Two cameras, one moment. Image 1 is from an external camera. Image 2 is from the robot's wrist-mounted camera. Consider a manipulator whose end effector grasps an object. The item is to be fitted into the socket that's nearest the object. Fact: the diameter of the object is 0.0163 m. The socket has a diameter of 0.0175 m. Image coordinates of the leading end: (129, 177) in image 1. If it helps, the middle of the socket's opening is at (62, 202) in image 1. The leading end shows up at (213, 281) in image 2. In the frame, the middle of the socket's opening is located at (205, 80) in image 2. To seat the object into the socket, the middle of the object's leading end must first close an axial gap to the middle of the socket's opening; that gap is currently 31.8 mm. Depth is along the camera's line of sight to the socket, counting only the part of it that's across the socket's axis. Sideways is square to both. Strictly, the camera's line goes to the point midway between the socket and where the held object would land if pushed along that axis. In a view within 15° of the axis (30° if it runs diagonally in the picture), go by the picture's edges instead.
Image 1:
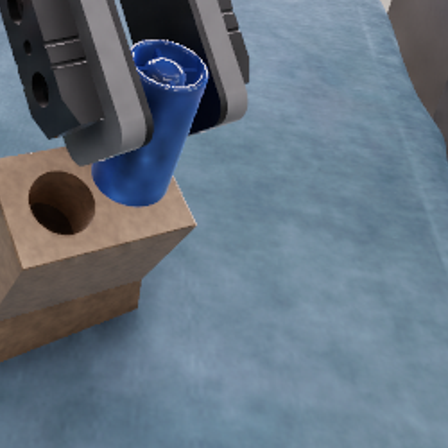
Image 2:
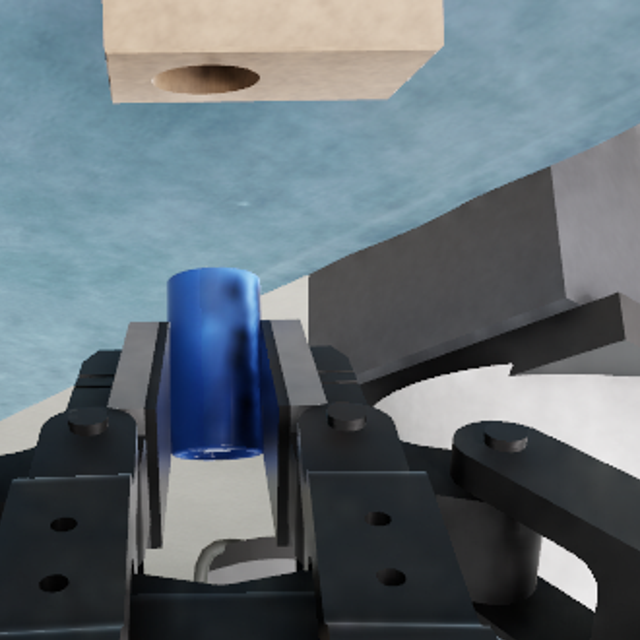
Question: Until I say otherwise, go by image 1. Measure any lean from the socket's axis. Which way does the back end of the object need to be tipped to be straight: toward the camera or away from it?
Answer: The back end needs to be tipped toward the camera.
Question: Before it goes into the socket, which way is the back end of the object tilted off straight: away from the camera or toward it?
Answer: The back end is tilted 8° away from the camera.
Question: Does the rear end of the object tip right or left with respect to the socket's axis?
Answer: Left
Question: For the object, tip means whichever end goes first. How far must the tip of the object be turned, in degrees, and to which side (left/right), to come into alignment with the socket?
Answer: 13 degrees, left
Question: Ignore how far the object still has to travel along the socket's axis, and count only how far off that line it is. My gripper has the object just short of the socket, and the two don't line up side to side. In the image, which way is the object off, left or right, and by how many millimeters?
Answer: Right, 9 mm
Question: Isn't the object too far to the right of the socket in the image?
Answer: Yes
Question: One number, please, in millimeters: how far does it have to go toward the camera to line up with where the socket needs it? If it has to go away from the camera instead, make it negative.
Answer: -6 mm
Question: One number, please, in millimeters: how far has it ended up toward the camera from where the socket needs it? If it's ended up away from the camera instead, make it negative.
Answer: +6 mm
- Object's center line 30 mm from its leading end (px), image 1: (167, 64)
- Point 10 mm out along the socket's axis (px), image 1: (74, 183)
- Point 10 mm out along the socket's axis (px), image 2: (207, 142)
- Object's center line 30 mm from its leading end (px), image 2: (217, 454)
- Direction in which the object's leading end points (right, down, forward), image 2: [-0.03, -0.97, 0.24]
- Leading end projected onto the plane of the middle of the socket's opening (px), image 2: (207, 97)
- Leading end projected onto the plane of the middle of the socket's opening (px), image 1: (80, 240)
